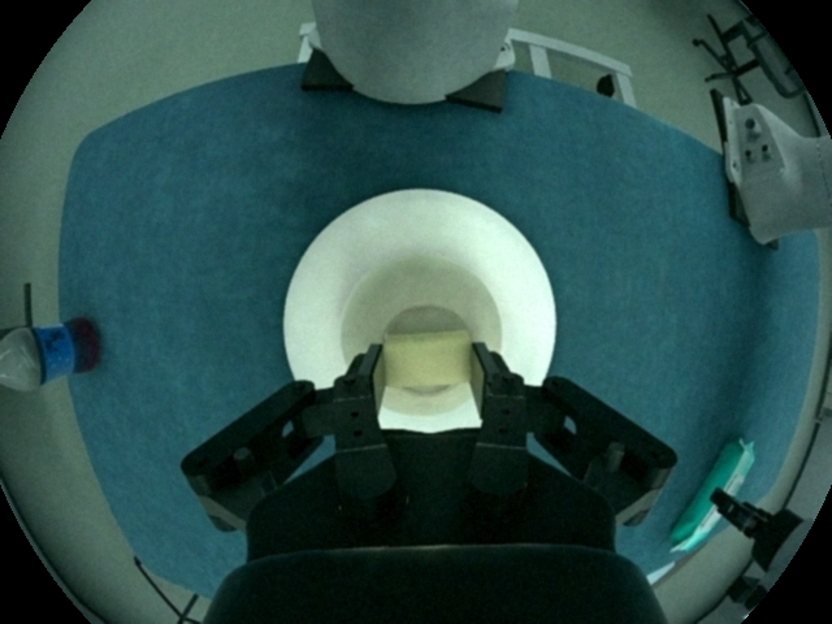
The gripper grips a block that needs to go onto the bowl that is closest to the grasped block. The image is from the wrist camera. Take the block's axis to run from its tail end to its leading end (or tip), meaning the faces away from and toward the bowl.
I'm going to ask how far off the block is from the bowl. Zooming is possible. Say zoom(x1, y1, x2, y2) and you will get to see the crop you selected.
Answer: zoom(330, 280, 490, 440)
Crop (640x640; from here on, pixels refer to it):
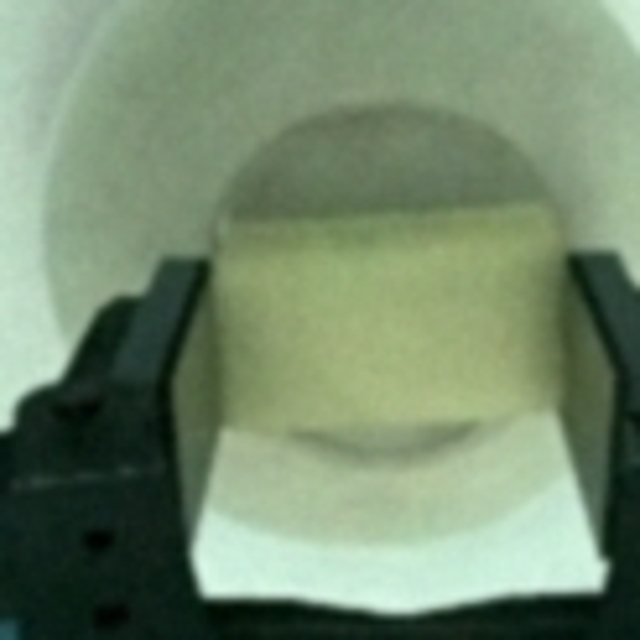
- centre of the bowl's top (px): (387, 288)
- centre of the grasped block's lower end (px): (388, 299)
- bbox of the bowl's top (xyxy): [203, 103, 568, 460]
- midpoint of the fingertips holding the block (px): (390, 343)
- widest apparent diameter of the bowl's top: 367 px
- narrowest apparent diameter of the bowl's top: 353 px
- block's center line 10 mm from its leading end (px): (389, 325)
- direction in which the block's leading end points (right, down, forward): [0.02, -0.20, 0.98]
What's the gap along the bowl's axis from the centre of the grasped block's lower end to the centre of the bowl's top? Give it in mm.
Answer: Can't tell exactly from nearly end-on: probably 0 to 8 mm. A look from the side would settle it.
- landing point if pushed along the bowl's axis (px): (385, 290)
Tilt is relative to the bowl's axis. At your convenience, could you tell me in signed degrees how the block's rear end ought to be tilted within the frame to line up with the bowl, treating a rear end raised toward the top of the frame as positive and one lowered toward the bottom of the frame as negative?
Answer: +6°
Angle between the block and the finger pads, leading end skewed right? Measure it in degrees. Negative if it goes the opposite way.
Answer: 0
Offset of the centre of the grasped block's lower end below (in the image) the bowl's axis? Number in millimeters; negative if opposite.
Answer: 0.3
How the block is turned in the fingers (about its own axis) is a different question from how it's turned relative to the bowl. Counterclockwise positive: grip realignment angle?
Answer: -3°
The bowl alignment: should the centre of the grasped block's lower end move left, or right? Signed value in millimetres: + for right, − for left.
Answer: 0.3
